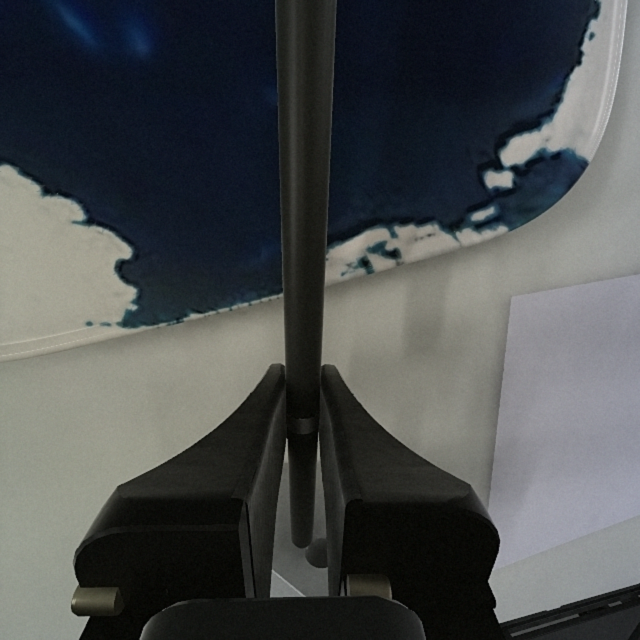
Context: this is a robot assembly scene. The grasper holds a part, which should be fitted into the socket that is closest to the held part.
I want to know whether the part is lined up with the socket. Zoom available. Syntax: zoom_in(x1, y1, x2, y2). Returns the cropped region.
zoom_in(230, 440, 360, 570)
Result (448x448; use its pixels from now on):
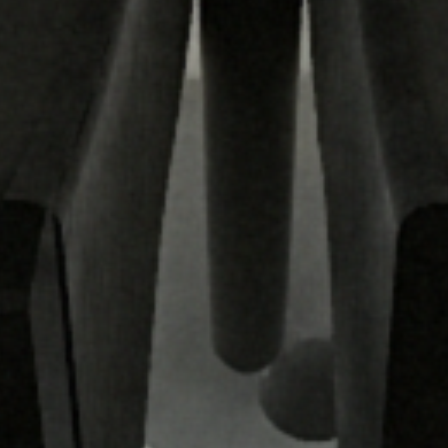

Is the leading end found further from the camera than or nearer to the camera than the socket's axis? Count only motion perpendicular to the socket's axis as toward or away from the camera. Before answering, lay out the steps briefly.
Leading end at (248, 356), socket at (314, 381)
Gap along the axis ≈ 1.9 mm
Pushed straight in, it lands at (248, 368)
Its miss has a component of 11.9 px further from the camera
Scale that way ≈ 9.19 px/mm
Offset = 11.9 / 9.19 = 1.3 mm
Final answer: Further
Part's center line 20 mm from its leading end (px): (249, 223)
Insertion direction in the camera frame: [-0.02, 0.92, 0.39]
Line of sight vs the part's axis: 35°
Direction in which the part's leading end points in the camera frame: [-0.02, 0.92, 0.38]
